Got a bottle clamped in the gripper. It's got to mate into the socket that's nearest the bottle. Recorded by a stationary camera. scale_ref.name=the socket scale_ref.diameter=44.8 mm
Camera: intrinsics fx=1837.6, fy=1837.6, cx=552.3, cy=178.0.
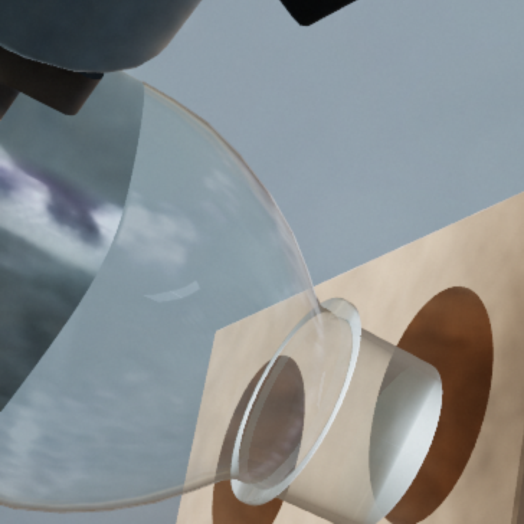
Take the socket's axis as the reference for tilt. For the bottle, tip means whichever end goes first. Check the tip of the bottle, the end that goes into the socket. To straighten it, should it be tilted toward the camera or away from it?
Away from it
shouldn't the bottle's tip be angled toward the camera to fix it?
no
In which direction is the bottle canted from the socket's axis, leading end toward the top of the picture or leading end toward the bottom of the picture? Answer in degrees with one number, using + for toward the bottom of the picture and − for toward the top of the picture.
10
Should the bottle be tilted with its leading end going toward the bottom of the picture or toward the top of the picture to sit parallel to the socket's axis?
Up
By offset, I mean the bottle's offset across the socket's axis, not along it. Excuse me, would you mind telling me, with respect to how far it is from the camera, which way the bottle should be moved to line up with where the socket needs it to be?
Farther from the camera
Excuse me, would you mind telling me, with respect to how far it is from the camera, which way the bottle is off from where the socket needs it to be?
Too near the camera
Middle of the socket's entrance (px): (428, 404)
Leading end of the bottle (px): (389, 446)
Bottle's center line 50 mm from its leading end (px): (144, 326)
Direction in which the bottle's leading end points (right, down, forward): [0.79, 0.46, 0.40]
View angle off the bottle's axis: 67°
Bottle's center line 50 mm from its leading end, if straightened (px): (127, 376)
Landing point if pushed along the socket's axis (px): (418, 453)
